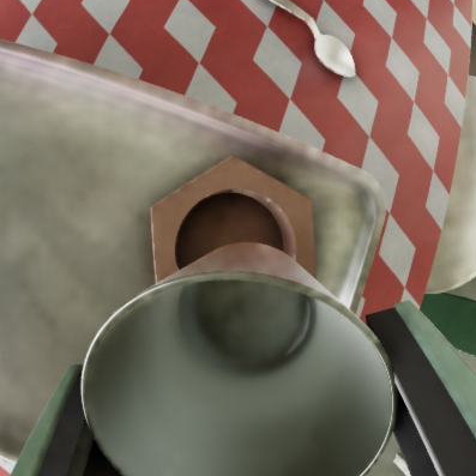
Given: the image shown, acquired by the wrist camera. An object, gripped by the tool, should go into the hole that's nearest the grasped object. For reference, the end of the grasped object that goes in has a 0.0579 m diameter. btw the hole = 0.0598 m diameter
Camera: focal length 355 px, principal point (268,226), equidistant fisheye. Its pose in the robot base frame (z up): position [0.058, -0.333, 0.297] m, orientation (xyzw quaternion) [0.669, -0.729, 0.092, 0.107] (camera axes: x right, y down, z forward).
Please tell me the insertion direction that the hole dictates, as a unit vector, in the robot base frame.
[0.00, 0.00, -1.00]
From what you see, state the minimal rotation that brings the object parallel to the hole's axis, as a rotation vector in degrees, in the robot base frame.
[15, 5, 0]
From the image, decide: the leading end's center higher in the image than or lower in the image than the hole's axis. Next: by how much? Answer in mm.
Lower, 20.7 mm
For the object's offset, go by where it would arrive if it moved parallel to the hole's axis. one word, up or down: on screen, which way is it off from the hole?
down
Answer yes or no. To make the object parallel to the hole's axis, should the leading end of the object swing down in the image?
Yes
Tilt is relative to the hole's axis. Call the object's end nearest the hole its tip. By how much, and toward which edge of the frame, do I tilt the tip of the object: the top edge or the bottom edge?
6° toward the bottom edge
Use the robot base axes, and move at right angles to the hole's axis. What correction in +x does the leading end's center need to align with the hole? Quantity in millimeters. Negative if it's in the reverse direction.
20.4
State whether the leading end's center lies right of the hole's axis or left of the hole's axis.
Left
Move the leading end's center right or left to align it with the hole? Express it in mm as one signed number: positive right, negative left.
2.6
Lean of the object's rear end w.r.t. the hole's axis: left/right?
Left
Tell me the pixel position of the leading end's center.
(247,309)
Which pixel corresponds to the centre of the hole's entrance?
(237,251)
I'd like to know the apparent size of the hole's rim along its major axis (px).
123 px
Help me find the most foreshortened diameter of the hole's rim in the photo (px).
120 px
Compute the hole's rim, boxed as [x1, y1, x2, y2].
[175, 188, 296, 311]
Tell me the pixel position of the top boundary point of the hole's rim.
(237,188)
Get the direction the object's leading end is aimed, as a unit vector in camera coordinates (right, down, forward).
[-0.02, -0.12, 0.99]
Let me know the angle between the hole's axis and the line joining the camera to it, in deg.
12°
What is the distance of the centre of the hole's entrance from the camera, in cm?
17.1 cm
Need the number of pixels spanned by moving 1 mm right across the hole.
2.0
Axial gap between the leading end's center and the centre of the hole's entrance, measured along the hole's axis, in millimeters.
Hard to tell when looking along the axis: about 26 to 44 mm. A side view would help.
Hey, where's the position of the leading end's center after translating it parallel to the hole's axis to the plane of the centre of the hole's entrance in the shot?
(232,293)
